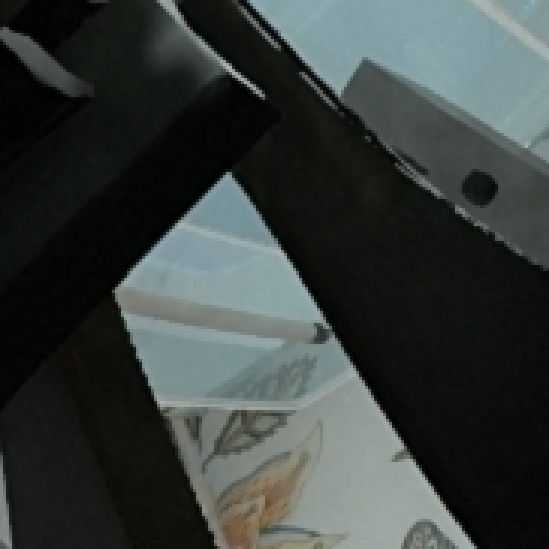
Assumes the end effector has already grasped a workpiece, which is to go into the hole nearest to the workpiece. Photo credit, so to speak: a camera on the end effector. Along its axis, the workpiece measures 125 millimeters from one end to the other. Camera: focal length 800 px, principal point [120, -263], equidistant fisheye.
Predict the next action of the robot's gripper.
Tilt the workpiece's tail end 11 deg away from the camera, pivoting on its leading end. Shift the workpiece 9.4 mm towards the camera. Then guide it straight in.
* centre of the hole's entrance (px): [478, 188]
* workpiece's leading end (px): [421, 167]
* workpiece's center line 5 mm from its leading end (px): [410, 163]
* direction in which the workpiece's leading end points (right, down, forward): [0.65, 0.54, 0.53]
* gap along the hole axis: 4.7 mm
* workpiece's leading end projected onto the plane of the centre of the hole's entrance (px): [435, 172]
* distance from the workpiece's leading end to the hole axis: 9.4 mm
